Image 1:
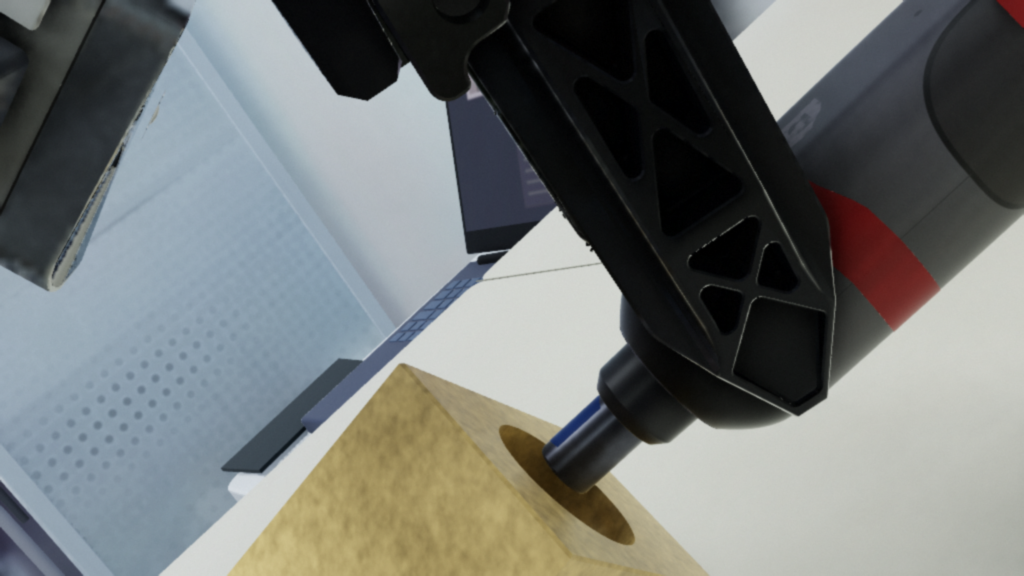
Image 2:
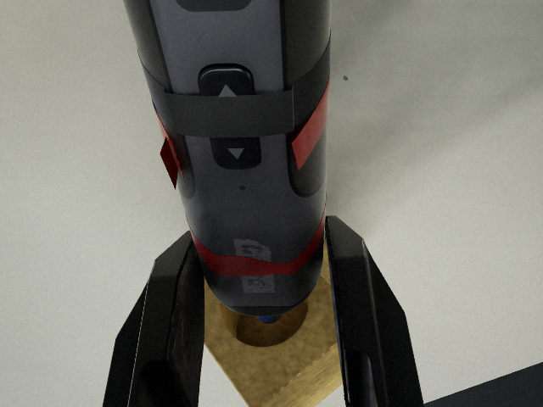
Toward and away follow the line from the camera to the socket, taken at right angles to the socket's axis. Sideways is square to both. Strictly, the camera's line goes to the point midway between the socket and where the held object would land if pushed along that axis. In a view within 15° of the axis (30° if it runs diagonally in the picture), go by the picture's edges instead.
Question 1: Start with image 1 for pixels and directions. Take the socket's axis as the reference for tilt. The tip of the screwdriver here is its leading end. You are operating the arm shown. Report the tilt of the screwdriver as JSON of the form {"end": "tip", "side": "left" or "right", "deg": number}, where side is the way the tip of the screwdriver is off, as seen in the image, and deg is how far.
{"end": "tip", "side": "left", "deg": 7}

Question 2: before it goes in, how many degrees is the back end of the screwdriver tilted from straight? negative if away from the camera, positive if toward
+4°

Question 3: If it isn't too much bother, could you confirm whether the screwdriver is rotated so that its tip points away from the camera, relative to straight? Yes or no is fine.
Yes

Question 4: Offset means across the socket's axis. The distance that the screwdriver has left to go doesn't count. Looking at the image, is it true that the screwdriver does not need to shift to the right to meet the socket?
No

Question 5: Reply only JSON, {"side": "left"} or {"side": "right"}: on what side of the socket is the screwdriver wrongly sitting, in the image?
{"side": "left"}

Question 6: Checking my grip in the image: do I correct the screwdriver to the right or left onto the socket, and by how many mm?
Right, 1.9 mm

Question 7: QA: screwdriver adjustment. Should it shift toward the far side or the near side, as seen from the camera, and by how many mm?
Far side, 3.1 mm

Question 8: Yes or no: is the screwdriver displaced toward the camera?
Yes
